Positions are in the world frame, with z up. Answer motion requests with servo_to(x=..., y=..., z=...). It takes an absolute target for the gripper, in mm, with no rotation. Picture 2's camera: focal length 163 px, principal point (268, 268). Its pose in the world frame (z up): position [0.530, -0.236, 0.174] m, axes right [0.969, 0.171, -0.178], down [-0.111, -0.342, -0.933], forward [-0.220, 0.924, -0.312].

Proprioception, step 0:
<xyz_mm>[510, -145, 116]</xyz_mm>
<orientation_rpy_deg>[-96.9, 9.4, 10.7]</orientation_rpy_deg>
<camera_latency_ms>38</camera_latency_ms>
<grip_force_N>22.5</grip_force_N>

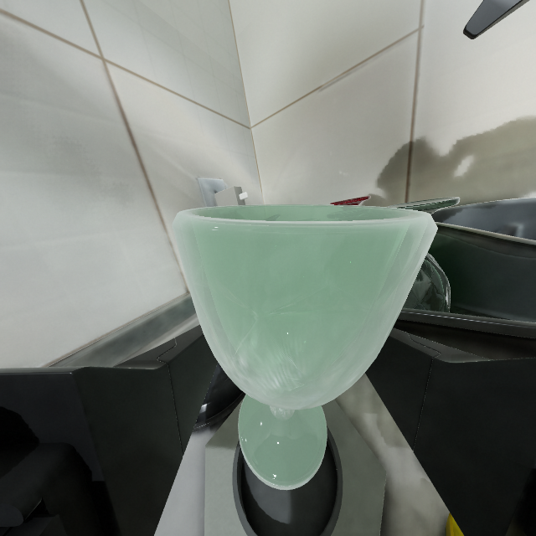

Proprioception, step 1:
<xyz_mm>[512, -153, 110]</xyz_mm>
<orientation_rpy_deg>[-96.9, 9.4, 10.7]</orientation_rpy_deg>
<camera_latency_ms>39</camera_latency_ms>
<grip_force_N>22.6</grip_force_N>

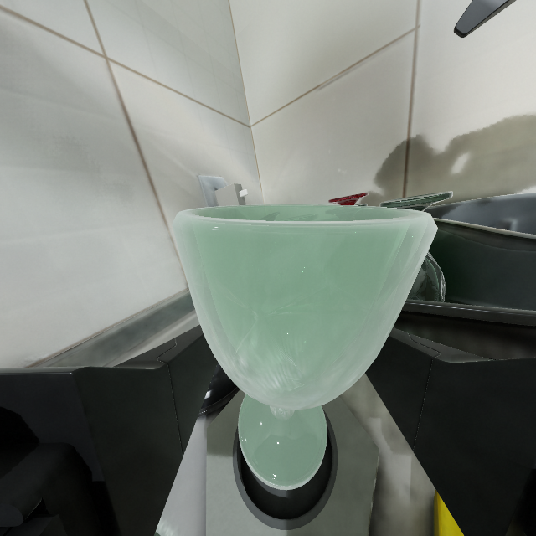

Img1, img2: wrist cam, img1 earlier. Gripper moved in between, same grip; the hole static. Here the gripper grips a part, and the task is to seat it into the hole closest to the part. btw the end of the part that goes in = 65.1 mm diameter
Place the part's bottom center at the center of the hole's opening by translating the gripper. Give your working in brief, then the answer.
Now at [512, -153, 110]
Move by [1, -7, -7]
x: 512 + 1 = 513
y: -153 - 7 = -160
z: 110 - 7 = 103
Final answer: servo_to(x=513, y=-160, z=103)
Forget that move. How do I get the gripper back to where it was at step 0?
servo_to(x=510, y=-145, z=116)
